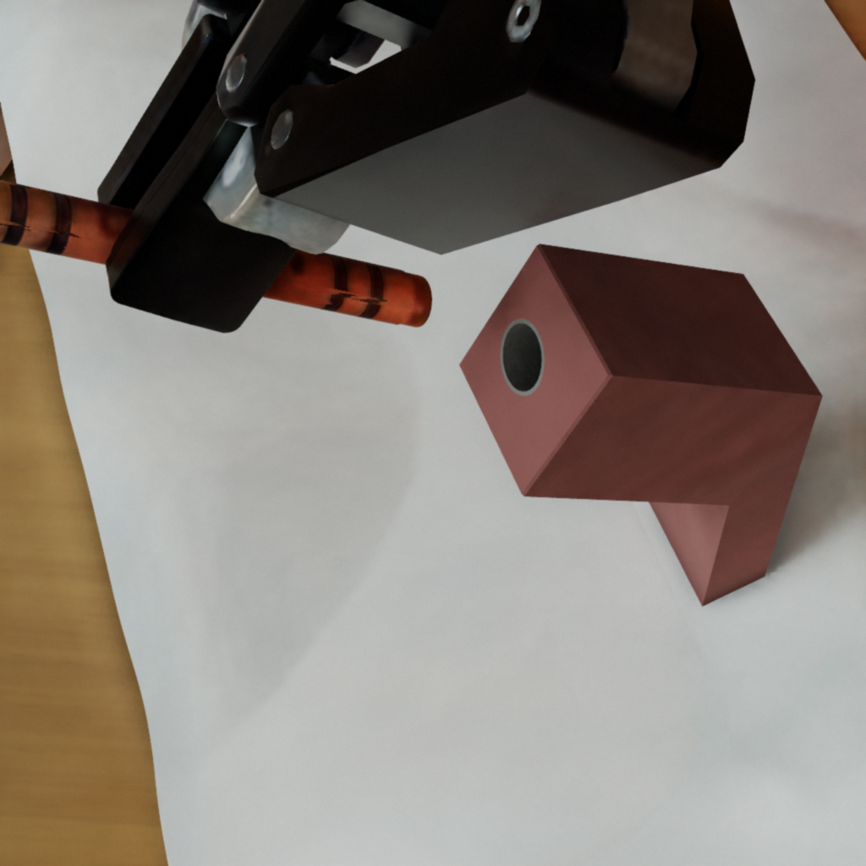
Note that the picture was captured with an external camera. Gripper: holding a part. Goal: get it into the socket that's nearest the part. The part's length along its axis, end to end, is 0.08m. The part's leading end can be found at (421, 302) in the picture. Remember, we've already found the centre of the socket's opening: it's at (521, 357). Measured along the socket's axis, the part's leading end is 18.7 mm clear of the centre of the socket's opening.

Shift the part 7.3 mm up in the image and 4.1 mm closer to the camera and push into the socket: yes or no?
No. That move goes the wrong way. Swing the part's back end 5° down in the image and 5° closer to the camera, pivoting on its leading end. Move the part 7.3 mm down in the image and 4.1 mm closer to the camera. Then slide it straight in.
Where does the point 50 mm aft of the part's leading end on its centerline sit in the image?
(133, 240)
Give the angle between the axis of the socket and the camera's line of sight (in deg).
54°
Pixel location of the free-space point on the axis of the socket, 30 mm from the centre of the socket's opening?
(371, 342)
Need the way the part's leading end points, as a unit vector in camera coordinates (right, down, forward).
[0.86, 0.15, 0.48]
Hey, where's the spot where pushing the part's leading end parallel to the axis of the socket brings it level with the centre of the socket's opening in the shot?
(512, 312)
